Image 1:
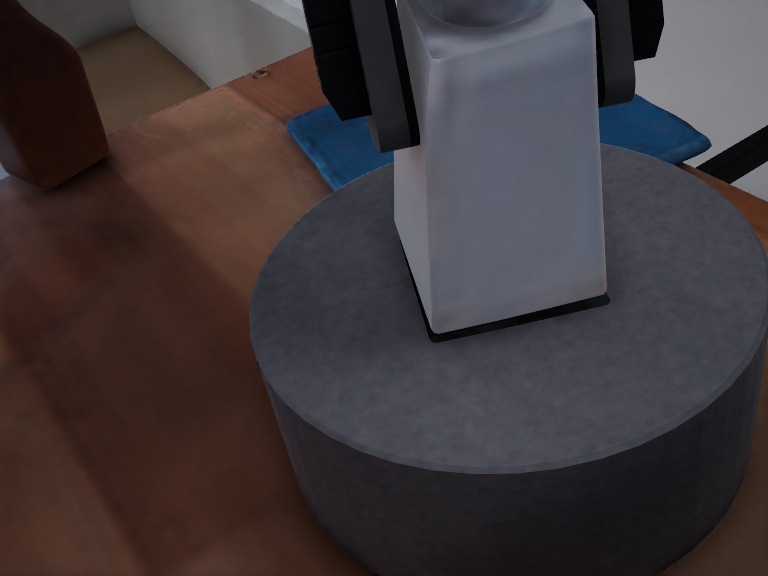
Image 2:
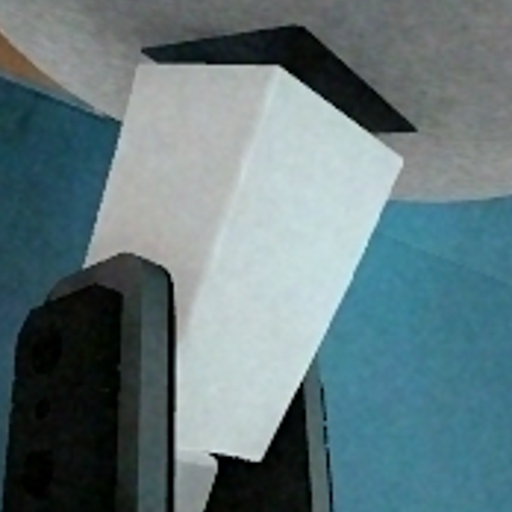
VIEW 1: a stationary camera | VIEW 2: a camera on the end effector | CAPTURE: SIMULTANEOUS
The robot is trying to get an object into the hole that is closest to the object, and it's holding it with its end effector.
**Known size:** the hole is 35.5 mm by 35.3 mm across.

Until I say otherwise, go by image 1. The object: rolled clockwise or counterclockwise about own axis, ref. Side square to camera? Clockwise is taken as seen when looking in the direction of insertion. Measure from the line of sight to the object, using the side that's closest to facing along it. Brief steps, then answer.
Across its leading end, its midline runs from (411, 275) to (576, 236)
Square to the camera, that would run from (409, 259) to (581, 251)
So it's rolled about 15° counterclockwise
=> counterclockwise
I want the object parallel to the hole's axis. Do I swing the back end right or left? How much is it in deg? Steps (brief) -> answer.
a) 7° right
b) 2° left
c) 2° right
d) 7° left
Leading end at (494, 255)
50 mm back along its center line: (486, 35)
If it were straight, that would be at (471, 20)
The difference has a component of 13.2 px right
At about 6.14 px/mm, that's 13.2 / 6.14 = 2.1 mm
Its back end leans asin(2.1 / 50) = 2° that way, so its leading end points left
=> b
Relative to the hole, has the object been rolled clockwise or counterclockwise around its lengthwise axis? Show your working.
Across its leading end, its midline runs from (411, 275) to (576, 236)
Matched to the hole, that would run from (411, 272) to (577, 238)
So it's rolled about 2° counterclockwise
=> counterclockwise
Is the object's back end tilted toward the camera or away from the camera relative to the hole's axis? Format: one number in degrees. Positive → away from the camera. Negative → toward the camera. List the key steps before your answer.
If it were straight, the object would be seen about 52° from end-on
It's seen about 45° from end-on
Its back end leans 52 - 45 = 7° toward the camera, so its leading end points away from the camera
=> -7
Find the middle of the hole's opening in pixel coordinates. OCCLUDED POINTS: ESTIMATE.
(498, 268)
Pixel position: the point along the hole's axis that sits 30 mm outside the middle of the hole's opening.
(485, 141)
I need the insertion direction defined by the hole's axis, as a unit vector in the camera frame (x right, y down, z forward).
[0.15, 0.76, 0.63]
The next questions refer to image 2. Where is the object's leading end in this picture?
(272, 109)
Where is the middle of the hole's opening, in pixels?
(280, 91)
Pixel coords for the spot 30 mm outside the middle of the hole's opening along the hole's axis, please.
(233, 259)
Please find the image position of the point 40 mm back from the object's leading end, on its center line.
(190, 335)
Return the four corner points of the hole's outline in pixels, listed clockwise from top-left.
(135, 49), (300, 23), (421, 132), (265, 138)
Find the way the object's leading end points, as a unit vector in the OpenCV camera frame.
[0.33, -0.94, 0.08]
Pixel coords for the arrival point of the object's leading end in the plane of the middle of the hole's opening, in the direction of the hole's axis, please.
(277, 89)
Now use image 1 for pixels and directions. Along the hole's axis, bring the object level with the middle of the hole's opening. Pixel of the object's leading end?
(496, 269)
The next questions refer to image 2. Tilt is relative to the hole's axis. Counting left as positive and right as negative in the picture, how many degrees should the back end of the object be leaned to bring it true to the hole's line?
-4°
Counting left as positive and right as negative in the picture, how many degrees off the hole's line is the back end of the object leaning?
4°
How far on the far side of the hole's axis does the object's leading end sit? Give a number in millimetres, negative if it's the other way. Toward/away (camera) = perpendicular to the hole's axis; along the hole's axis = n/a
-0.2
